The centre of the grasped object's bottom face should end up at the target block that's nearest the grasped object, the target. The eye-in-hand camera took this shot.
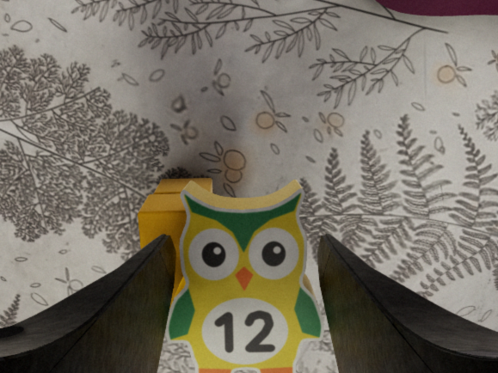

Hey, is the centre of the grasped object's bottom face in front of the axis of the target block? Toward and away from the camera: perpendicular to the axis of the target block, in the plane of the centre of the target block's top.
Yes

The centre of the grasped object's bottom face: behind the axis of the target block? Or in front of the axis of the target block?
In front

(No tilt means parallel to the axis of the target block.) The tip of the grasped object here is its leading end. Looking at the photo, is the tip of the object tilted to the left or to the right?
To the right.

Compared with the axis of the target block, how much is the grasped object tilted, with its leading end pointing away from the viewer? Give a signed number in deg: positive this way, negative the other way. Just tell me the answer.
4.8

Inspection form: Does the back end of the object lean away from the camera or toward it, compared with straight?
The back end leans 4.8° toward the camera.

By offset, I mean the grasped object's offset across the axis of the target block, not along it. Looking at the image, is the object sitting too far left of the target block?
No

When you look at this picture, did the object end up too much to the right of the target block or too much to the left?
right

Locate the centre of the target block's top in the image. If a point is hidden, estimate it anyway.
(176, 270)

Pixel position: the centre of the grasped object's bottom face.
(244, 269)

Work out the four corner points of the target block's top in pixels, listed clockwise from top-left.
(135, 211), (207, 209), (213, 324), (147, 327)

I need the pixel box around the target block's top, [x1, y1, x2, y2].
[135, 209, 213, 327]

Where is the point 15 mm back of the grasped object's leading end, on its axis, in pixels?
(244, 285)

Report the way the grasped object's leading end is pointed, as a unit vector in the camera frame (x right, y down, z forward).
[-0.01, -0.21, 0.98]

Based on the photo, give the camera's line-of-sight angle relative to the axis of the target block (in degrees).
27.0 deg

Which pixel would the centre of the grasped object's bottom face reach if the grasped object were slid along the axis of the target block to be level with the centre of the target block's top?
(243, 261)
